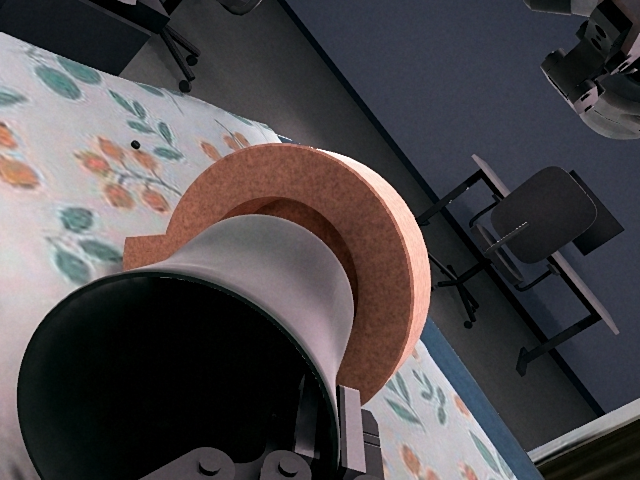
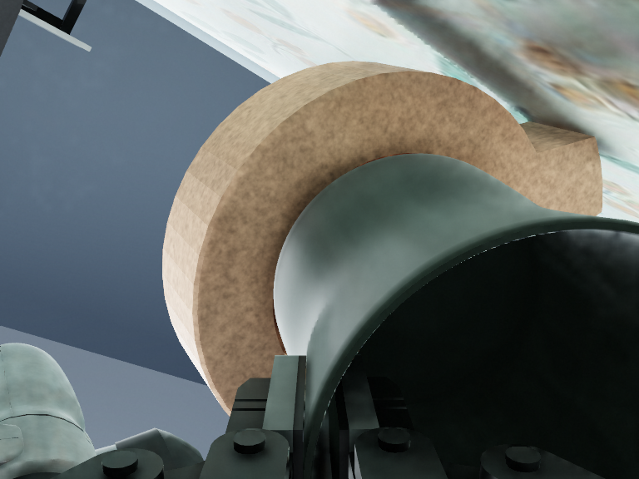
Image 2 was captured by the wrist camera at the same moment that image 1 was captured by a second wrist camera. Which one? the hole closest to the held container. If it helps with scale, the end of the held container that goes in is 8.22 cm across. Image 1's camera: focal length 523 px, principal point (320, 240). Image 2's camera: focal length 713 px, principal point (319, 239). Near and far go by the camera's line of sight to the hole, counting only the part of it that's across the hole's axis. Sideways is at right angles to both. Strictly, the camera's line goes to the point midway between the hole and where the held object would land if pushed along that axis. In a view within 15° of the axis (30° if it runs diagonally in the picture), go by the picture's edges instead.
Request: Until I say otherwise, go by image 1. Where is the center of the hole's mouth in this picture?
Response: (272, 287)

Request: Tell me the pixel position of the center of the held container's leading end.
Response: (261, 304)

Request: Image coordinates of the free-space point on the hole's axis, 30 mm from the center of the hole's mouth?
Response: (237, 297)

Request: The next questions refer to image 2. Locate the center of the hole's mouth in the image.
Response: (393, 282)

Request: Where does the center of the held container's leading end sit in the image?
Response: (407, 286)

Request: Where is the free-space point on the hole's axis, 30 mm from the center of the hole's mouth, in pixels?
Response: (448, 318)

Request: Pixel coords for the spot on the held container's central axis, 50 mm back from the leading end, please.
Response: (464, 356)

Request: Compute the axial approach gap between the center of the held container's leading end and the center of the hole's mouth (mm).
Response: 13.9 mm

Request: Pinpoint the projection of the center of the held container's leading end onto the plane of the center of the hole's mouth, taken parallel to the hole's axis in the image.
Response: (384, 271)

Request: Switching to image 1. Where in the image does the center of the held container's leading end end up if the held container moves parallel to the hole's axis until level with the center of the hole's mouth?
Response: (276, 299)

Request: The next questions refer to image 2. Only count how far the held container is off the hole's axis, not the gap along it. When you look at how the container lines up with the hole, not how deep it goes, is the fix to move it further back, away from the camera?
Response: Yes

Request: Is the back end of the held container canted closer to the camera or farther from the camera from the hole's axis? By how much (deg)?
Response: Closer, 16°

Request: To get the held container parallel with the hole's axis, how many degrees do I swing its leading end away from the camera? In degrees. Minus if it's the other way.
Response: -16

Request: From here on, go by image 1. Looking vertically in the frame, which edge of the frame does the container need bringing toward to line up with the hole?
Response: The top edge

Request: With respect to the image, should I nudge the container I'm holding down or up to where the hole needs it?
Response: up
